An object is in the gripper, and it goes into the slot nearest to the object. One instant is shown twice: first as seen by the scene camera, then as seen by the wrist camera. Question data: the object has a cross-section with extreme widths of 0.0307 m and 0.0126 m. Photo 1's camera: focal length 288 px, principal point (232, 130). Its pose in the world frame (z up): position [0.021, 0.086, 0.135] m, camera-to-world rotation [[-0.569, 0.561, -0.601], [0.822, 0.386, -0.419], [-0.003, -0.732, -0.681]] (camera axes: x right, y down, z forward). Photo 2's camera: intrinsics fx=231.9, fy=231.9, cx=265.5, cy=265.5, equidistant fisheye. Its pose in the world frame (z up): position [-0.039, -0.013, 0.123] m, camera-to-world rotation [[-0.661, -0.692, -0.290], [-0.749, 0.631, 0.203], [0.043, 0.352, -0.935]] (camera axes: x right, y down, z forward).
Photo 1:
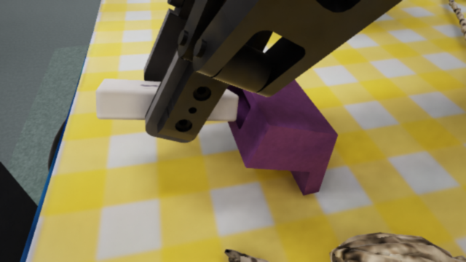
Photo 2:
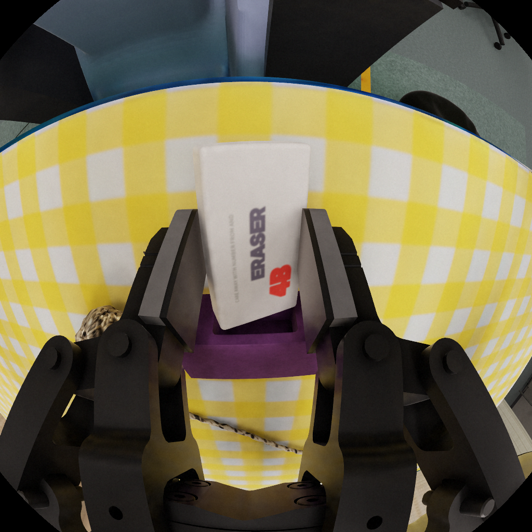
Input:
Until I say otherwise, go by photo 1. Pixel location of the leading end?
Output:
(228, 101)
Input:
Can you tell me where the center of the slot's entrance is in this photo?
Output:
(235, 99)
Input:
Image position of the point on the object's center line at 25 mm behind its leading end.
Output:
(178, 99)
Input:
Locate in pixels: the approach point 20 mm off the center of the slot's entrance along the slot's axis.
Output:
(198, 92)
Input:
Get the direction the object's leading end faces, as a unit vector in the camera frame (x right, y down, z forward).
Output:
[0.95, 0.00, 0.32]
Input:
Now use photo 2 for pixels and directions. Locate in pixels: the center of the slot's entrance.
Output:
(254, 318)
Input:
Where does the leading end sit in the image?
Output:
(255, 309)
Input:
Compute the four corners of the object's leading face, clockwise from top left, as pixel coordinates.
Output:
(212, 309), (281, 289), (297, 307), (222, 332)
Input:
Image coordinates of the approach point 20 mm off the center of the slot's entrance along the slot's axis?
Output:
(252, 283)
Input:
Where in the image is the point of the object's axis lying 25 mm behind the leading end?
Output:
(253, 252)
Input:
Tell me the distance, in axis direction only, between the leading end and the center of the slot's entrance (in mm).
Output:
3 mm
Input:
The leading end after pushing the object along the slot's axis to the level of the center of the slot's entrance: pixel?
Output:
(255, 313)
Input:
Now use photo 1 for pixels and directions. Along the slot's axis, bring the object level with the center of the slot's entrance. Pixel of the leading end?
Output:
(234, 102)
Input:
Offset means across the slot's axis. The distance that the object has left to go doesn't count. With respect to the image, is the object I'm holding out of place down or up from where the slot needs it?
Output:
down
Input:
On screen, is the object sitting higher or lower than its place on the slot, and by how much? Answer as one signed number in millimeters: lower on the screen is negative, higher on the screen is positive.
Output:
-2 mm
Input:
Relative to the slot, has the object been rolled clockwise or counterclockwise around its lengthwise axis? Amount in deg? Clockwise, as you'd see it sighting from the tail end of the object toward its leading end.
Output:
Counterclockwise, 23°
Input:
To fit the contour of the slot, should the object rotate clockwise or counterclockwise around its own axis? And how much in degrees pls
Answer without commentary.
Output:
Clockwise, 23°
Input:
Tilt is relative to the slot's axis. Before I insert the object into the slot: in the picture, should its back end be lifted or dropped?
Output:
Lifted
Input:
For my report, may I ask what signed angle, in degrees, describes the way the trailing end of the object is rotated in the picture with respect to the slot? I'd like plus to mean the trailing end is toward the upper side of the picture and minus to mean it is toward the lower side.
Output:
-7°
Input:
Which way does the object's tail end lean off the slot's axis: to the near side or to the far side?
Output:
Far side
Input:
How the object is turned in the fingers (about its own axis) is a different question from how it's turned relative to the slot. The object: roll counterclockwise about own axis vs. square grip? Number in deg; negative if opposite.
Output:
25
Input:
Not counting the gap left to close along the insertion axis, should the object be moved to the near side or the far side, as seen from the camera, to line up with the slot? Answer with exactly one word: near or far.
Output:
near
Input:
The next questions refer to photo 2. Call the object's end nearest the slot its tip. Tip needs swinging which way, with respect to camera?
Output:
Away from the camera.
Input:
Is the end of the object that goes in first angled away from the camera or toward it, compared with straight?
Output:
toward
